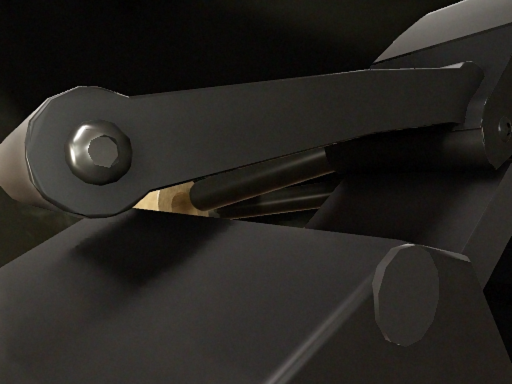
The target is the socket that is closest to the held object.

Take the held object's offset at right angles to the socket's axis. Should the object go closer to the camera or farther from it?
Closer

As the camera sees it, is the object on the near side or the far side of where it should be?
the far side

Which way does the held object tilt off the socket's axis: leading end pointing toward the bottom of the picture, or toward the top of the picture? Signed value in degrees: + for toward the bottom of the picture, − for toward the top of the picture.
1.0
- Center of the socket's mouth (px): [184, 209]
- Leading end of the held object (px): [199, 197]
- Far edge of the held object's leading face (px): [208, 194]
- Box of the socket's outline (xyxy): [171, 191, 197, 227]
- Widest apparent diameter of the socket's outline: 36 px
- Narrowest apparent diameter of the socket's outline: 25 px
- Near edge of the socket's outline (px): [172, 213]
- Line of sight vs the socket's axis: 47.6 degrees
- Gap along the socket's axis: 8.3 mm
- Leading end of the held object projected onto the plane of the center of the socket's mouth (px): [185, 201]
